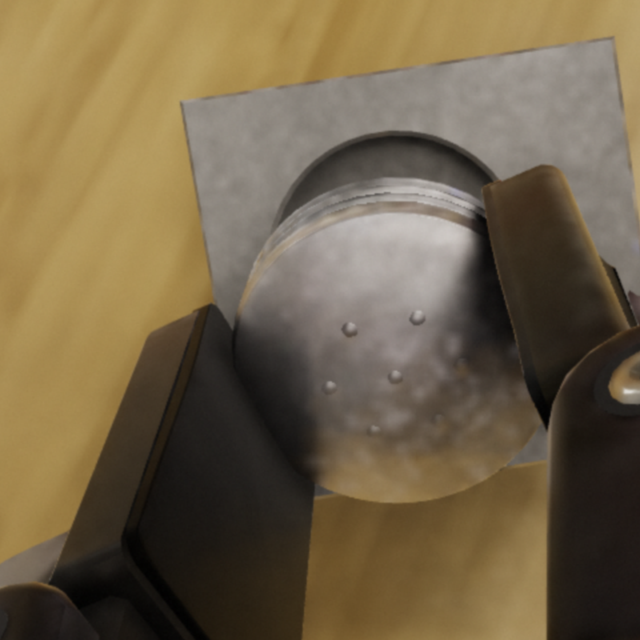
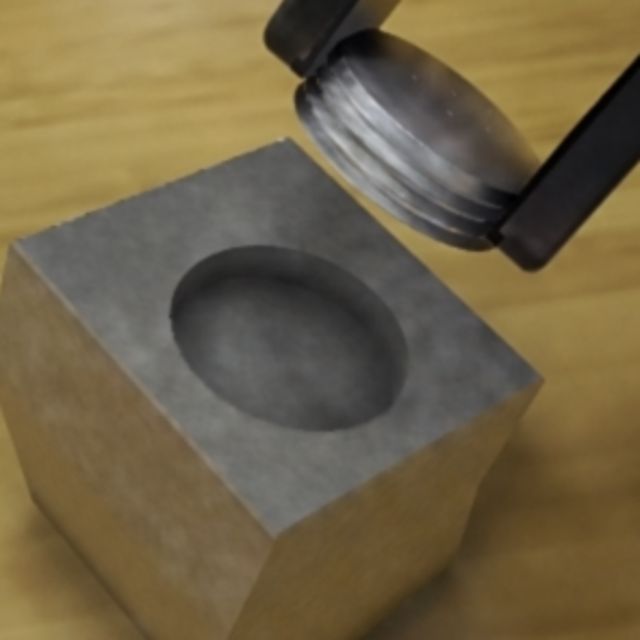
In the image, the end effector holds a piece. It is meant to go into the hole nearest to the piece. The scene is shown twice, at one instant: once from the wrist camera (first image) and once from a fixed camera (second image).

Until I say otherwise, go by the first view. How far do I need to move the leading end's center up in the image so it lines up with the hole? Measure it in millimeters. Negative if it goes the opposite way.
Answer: 5.6

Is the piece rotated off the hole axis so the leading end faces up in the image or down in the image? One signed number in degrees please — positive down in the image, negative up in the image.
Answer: -20

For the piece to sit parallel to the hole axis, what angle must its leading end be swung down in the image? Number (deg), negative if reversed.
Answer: 20

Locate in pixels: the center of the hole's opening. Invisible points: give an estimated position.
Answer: [398, 263]

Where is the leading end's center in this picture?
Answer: [397, 327]

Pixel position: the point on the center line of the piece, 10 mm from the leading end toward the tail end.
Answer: [396, 373]

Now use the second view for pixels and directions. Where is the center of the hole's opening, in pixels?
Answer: [291, 333]

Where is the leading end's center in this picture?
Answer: [399, 162]

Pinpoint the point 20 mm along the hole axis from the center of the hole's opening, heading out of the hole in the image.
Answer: [338, 225]

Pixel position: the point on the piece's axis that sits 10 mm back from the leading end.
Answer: [450, 97]

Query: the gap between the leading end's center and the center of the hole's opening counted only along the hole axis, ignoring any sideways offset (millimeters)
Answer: 29.0

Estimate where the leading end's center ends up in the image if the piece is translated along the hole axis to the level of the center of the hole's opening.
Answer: [325, 324]

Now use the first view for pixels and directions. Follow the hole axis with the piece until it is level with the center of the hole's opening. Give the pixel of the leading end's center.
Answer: [396, 309]

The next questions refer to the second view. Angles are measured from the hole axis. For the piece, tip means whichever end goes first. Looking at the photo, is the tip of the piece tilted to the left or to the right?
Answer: To the left.

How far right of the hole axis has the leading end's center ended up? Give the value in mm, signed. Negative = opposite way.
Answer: 3.7

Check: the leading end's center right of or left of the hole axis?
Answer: Right
